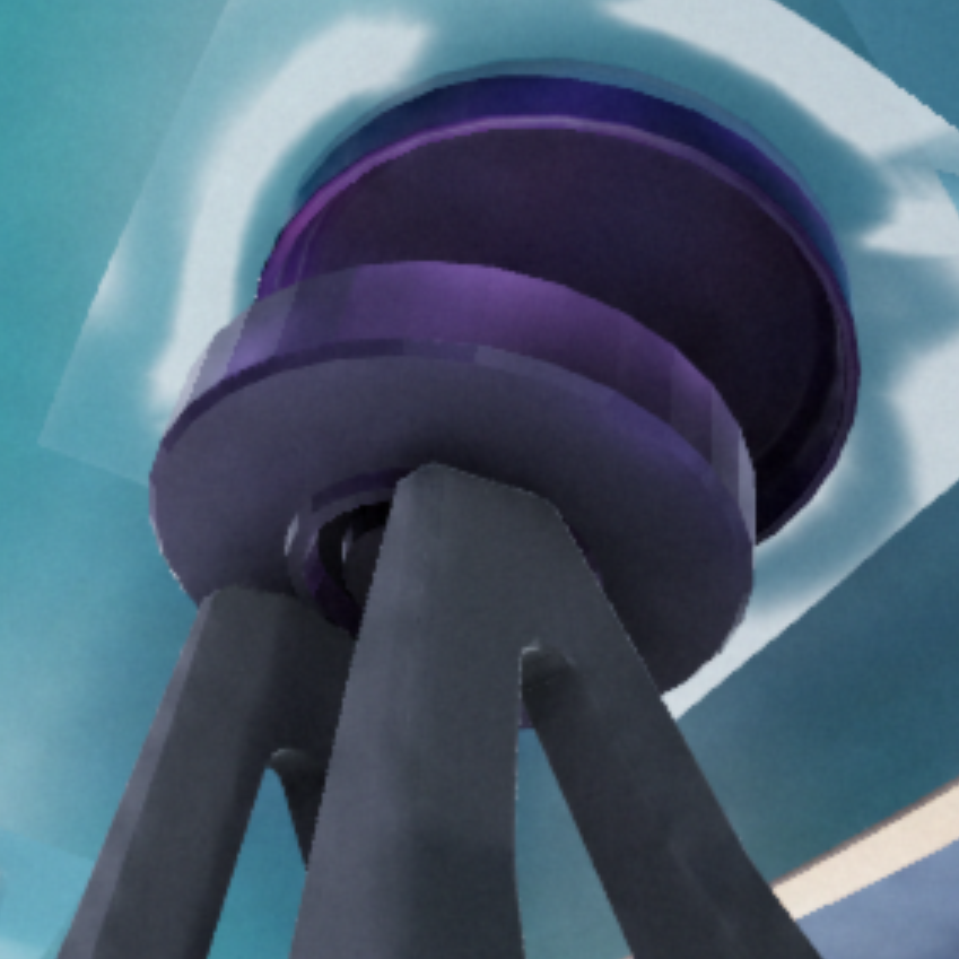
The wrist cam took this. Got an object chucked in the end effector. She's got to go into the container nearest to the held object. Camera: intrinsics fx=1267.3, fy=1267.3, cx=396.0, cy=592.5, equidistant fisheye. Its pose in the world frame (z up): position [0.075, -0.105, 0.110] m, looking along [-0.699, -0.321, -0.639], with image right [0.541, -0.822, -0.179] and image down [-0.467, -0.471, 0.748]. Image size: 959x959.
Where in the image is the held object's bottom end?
(462, 476)
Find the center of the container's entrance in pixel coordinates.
(550, 389)
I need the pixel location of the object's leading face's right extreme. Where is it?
(740, 527)
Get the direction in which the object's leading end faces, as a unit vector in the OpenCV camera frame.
[0.18, -0.80, 0.57]
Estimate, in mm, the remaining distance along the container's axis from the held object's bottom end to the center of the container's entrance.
12 mm
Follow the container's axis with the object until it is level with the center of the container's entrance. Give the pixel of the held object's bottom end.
(478, 397)
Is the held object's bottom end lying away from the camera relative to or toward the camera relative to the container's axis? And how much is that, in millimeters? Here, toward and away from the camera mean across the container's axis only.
Away, 3 mm
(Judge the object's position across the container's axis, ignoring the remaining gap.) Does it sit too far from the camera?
Yes.
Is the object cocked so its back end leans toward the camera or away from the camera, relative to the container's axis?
Away
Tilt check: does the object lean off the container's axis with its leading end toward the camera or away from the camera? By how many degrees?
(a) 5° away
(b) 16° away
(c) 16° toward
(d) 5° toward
d
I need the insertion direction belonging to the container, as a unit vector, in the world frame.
[0.00, 0.00, -1.00]
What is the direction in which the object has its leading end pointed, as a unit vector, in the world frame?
[0.07, 0.04, -1.00]
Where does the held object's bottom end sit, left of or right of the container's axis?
Left
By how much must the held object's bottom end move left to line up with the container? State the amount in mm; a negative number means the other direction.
-7
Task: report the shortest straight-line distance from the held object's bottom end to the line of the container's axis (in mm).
7 mm
